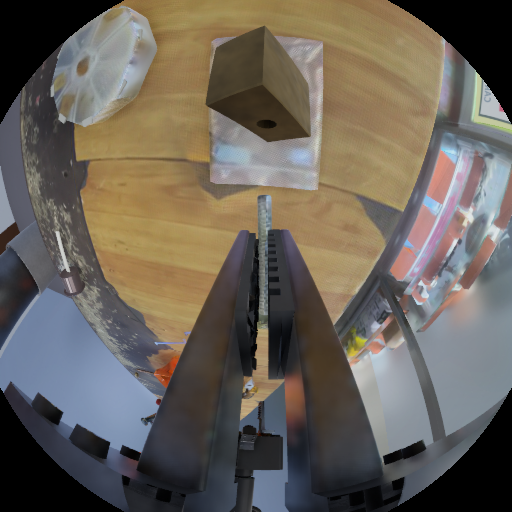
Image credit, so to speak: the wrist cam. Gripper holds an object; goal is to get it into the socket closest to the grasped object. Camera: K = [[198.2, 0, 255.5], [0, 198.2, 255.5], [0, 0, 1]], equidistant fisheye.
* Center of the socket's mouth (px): [266, 124]
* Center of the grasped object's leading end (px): [264, 195]
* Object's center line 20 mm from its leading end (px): [264, 254]
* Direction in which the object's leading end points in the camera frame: [-0.01, -0.99, -0.16]
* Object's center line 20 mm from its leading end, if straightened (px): [261, 254]
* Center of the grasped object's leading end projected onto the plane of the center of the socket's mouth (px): [266, 124]
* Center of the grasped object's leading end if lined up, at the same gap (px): [263, 195]
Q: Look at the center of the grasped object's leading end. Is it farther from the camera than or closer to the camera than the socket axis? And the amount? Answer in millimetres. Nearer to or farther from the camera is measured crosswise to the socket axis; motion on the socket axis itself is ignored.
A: 0 mm
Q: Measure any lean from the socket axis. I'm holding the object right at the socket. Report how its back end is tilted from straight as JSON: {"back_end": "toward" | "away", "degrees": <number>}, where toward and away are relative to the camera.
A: {"back_end": "toward", "degrees": 2}
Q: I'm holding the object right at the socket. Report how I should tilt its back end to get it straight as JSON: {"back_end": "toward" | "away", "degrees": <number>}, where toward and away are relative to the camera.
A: {"back_end": "away", "degrees": 2}
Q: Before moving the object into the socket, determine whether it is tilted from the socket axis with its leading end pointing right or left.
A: Left
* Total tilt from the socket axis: 4°
